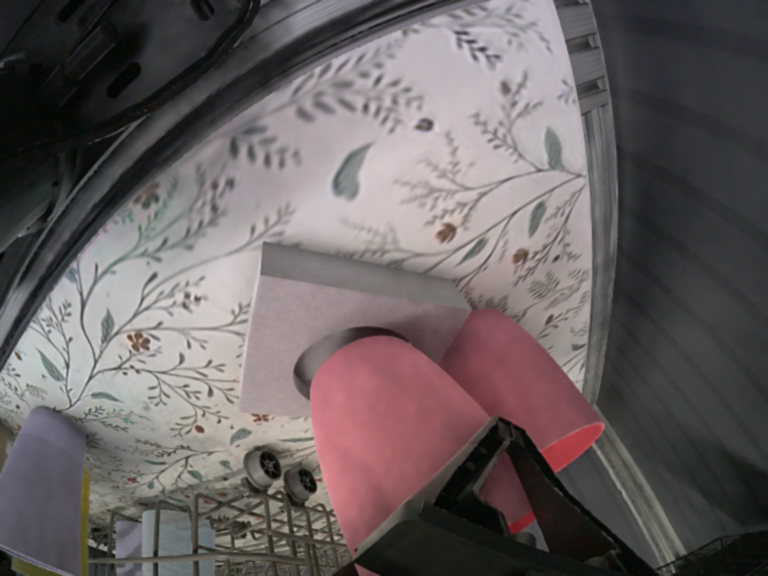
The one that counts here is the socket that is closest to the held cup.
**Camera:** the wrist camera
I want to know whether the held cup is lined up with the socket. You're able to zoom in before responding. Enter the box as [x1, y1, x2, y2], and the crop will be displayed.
[190, 250, 480, 540]
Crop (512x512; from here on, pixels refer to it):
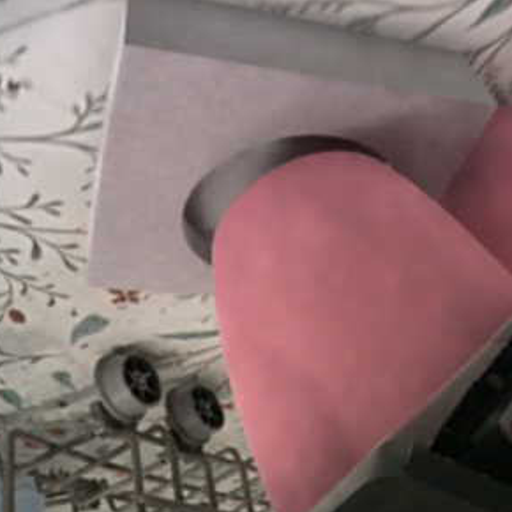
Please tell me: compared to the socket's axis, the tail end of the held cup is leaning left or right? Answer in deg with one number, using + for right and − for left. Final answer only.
10
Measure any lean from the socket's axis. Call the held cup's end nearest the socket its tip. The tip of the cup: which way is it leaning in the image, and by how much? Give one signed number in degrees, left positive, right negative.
10°
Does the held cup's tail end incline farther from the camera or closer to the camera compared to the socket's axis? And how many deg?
closer, 3°
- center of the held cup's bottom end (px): [306, 224]
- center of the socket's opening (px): [292, 216]
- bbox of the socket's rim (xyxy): [182, 135, 397, 278]
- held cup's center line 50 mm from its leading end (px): [382, 360]
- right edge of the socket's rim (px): [397, 187]
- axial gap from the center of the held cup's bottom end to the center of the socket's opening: 4.6 mm
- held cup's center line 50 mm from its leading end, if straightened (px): [350, 376]
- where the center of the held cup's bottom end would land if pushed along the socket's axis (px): [302, 212]
